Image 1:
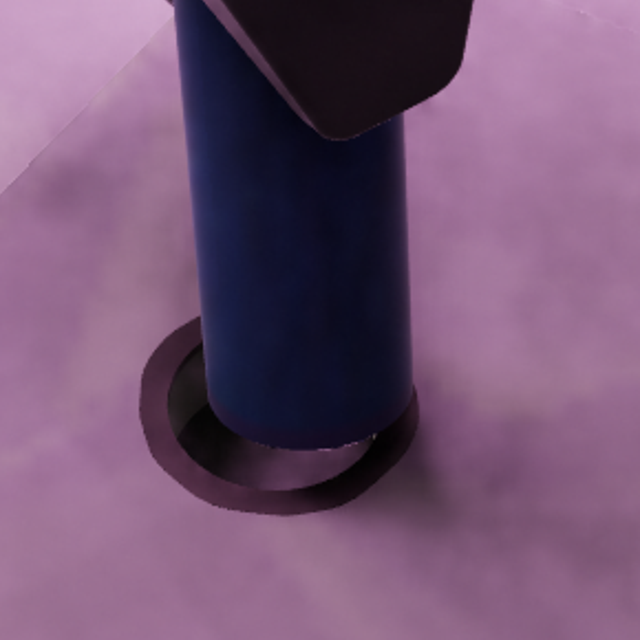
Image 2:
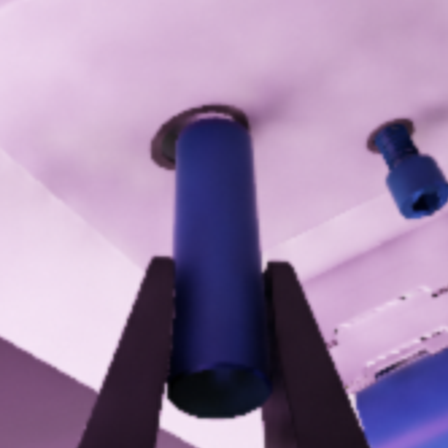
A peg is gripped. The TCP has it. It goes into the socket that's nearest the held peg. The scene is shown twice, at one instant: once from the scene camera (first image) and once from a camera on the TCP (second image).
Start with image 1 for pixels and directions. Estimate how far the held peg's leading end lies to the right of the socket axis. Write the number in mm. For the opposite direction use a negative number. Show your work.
Leading end at (310,390), socket at (275,401)
Gap along the axis ≈ 2.6 mm
Pushed straight in, it lands at (310,411)
Its miss has a component of 35.1 px to the right
Scale that way ≈ 12.67 px/mm
Offset = 35.1 / 12.67 = 2.8 mm
So: 2.8
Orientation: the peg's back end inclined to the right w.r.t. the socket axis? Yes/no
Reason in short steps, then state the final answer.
Leading end at (310,390)
20 mm back along its center line: (297,172)
If it were straight, that would be at (312,215)
The difference has a component of 15.4 px to the left
At about 13.74 px/mm, that's 15.4 / 13.74 = 1.1 mm
Its back end leans asin(1.1 / 20) = 3° that way, so its leading end points to the right
So: no
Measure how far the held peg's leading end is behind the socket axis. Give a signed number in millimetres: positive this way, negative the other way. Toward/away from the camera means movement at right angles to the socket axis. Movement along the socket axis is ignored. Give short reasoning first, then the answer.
Image 1: leading end at (310,390), socket at (275,401)
Image 2: leading end at (214,142), socket at (200,139)
Let g be the gap along the axis, d the offset away from image 1's camera, and s the offset to the right in image 1
s ≈ 2.8 mm
In image 1 it looks 0.9 mm out along the axis: 0.62 g + 0.78 d - 0.01 s = 0.9
In image 2 it looks 1.4 mm out along the axis: 0.81 g - 0.42 d - 0.41 s = 1.4
Solving: g = 2.7 mm, d = -0.9 mm
So: -0.9
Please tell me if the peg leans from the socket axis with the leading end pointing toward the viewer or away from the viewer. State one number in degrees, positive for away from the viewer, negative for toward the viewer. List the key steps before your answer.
Leading end at (310,390)
20 mm back along its center line: (297,172)
If it were straight, that would be at (312,215)
The difference has a component of 48.3 px away from the viewer
At about 9.9 px/mm, that's 48.3 / 9.9 = 4.9 mm
Its back end leans asin(4.9 / 20) = 14° that way, so its leading end points toward the viewer
So: -14
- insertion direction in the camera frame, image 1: [0.03, 0.73, 0.68]
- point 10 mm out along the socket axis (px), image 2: (212,179)
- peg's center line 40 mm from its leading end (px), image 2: (219,332)
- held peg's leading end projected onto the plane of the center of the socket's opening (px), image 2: (211,132)
